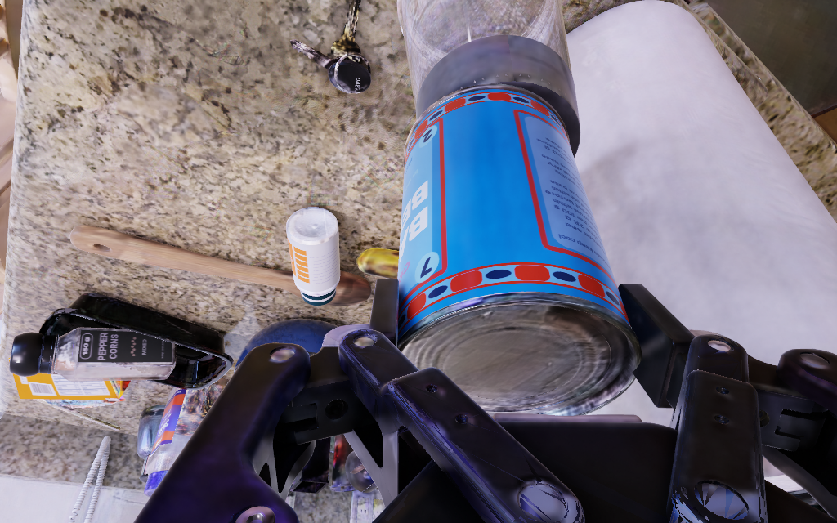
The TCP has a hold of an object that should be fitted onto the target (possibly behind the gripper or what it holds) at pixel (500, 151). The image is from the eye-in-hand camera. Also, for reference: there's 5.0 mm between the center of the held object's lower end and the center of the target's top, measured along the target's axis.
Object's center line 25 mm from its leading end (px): [489, 195]
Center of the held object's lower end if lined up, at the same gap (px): [501, 158]
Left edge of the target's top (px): [424, 165]

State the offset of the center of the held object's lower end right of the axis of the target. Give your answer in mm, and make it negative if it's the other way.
-8

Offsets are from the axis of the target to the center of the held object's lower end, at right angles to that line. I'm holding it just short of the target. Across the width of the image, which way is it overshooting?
To the left.
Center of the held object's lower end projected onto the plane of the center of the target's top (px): [484, 153]

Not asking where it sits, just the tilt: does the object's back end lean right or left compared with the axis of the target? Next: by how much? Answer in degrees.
0 degrees
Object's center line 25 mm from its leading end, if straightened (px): [490, 199]

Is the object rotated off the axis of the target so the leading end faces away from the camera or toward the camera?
Away

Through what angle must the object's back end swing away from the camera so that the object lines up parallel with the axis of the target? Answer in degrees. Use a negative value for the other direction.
+6
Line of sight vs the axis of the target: 41 degrees
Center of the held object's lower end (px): [485, 160]
